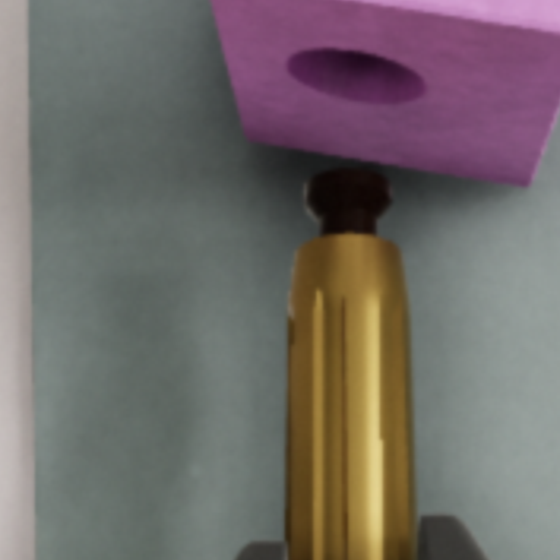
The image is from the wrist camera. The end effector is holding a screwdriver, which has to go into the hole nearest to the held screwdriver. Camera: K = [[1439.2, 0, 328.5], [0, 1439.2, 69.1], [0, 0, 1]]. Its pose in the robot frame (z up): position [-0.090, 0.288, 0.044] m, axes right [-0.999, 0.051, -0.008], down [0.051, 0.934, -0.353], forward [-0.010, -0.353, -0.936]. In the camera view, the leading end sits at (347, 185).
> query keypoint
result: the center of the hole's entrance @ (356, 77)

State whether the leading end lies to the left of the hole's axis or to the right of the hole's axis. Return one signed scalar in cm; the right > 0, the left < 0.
0.1
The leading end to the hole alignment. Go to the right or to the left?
Left
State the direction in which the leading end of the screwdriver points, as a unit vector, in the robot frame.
[-0.05, -0.98, -0.19]
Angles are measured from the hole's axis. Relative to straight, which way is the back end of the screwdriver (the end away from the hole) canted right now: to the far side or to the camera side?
Camera side
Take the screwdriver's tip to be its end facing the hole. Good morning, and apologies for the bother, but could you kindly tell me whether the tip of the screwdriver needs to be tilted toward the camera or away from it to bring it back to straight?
Toward
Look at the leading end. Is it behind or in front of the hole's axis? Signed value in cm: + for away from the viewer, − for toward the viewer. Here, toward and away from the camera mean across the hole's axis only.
0.5
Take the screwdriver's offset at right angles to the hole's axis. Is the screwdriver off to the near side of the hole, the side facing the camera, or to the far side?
far
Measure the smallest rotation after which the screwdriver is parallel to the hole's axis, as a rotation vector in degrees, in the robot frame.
[-11, 3, -11]
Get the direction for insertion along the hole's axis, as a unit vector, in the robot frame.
[-0.23, -0.97, 0.00]
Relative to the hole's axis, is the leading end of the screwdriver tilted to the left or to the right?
Left
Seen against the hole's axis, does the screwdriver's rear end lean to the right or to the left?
Right
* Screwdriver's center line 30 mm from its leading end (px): (351, 522)
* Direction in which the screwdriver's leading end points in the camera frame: [0.00, -0.85, 0.52]
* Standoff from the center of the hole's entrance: 0.9 cm
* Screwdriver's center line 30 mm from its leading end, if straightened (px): (284, 527)
